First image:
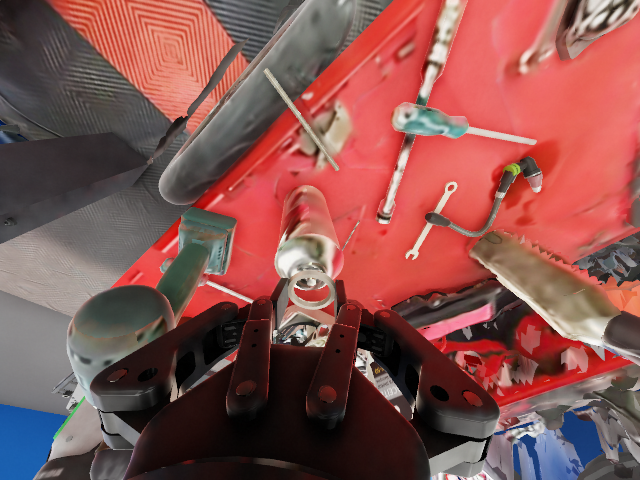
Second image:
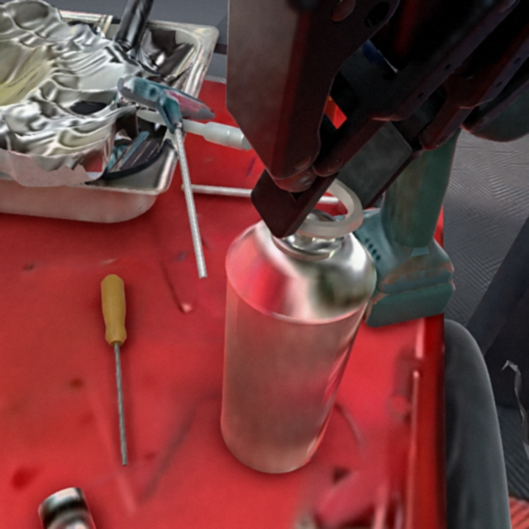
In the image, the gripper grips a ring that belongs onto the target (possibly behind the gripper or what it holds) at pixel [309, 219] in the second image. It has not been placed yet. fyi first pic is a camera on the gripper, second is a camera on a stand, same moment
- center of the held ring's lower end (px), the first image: (311, 288)
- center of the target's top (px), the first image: (311, 282)
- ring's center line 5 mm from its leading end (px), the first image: (311, 292)
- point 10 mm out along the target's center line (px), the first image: (312, 291)
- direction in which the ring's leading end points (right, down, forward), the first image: [0.05, -0.50, 0.86]
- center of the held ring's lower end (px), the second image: (310, 207)
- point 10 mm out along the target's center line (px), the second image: (312, 199)
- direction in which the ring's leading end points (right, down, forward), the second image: [-0.22, 0.73, 0.65]
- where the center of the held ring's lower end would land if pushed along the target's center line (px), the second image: (308, 219)
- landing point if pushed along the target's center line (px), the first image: (311, 283)

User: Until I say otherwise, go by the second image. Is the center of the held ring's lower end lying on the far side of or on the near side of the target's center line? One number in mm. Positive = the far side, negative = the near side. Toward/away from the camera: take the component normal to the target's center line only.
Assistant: +0.3

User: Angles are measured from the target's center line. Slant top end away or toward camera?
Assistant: toward

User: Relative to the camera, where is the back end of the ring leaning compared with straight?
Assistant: Away from the camera

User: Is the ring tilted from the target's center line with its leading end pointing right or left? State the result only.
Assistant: left

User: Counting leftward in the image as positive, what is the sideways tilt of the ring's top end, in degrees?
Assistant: -7°

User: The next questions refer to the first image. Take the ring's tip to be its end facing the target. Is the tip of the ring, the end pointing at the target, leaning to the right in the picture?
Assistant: Yes

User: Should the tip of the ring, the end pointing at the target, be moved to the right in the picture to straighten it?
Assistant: No
